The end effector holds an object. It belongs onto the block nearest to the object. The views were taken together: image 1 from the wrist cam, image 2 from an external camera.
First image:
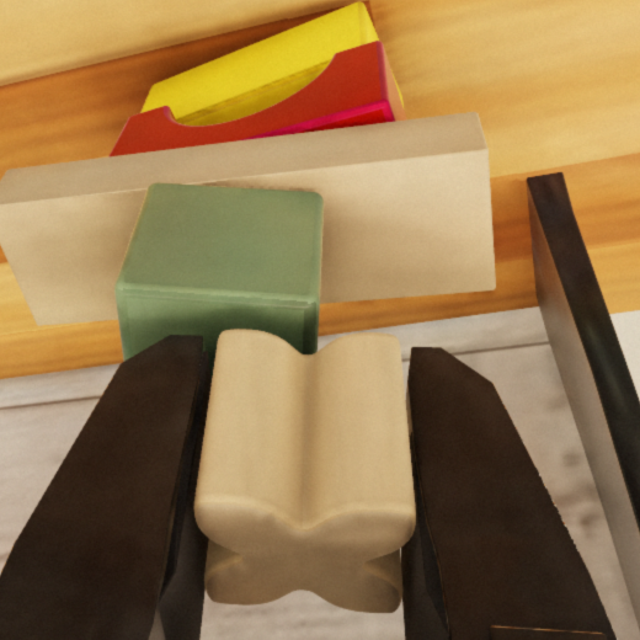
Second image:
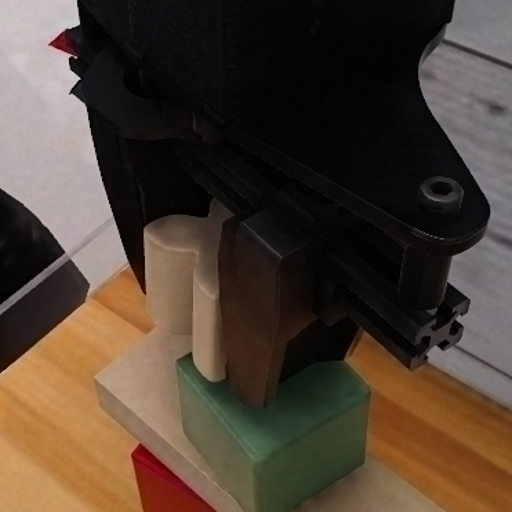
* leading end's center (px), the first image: (307, 385)
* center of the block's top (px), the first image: (217, 371)
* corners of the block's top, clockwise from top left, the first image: (112, 290), (319, 303), (311, 443), (130, 428)
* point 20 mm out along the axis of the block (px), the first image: (196, 490)
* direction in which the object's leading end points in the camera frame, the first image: [0.08, -0.60, 0.79]
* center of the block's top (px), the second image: (270, 371)
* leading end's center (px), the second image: (225, 324)
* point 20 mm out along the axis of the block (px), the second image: (270, 308)
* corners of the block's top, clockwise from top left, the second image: (171, 358), (285, 295), (374, 386), (253, 458)
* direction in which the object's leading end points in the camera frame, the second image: [0.05, 0.71, 0.70]
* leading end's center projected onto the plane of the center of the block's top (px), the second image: (225, 333)
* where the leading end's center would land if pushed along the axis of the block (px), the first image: (308, 369)
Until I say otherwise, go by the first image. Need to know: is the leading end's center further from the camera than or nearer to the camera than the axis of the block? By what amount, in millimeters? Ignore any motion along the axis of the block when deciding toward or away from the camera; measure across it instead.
nearer, 2.8 mm
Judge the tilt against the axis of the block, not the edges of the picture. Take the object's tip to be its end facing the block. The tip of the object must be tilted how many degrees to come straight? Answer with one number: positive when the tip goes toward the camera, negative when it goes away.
-5°
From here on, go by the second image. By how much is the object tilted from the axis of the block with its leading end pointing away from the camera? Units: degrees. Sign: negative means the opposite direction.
-4
